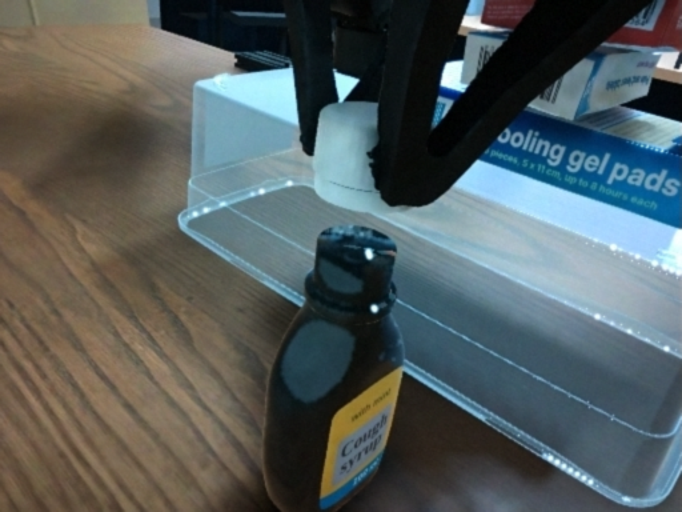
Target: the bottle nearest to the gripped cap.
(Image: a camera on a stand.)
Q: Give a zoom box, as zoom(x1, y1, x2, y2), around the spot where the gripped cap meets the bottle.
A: zoom(220, 100, 460, 340)
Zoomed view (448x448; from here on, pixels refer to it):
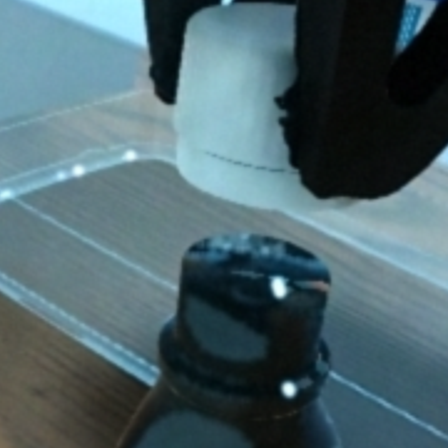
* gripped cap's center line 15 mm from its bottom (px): (289, 71)
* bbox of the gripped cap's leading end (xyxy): [176, 139, 375, 213]
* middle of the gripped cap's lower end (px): (276, 173)
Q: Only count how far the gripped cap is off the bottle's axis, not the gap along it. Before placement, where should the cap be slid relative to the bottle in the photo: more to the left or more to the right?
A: It should be slid more to the left.
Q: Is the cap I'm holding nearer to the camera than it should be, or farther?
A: It's nearer than it should be.
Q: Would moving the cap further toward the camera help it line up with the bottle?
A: No
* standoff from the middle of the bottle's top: 19.6 mm
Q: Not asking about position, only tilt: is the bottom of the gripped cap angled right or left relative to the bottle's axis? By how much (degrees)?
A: right, 1 degree
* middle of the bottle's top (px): (256, 269)
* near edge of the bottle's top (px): (250, 308)
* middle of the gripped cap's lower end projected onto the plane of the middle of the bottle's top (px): (259, 289)
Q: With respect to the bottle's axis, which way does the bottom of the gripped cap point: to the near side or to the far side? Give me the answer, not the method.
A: near side
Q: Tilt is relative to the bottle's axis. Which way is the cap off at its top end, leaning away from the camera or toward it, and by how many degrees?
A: Away from the camera, 4°
